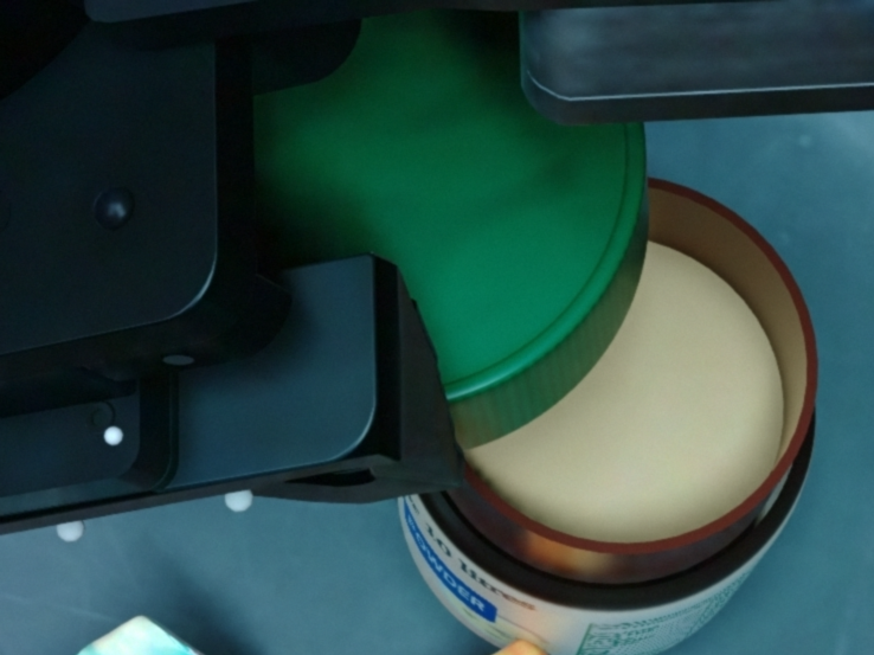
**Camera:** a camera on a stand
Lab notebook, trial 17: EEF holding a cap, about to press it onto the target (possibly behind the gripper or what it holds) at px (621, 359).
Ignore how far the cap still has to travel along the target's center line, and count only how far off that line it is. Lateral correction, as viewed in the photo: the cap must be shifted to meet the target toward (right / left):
Right
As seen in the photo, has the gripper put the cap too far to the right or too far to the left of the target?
It has put it too far to the left.
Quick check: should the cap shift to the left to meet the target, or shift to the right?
It should shift to the right.
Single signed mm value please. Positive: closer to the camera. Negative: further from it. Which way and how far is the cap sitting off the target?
-5
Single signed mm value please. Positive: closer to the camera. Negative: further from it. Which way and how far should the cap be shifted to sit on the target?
5
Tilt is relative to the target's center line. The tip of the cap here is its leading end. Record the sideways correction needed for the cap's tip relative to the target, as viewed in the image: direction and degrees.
Left, 5°
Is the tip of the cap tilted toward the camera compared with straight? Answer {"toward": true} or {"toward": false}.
{"toward": false}
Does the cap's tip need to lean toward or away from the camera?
It needs to lean toward the camera.
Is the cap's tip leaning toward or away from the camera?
It's leaning away from the camera.
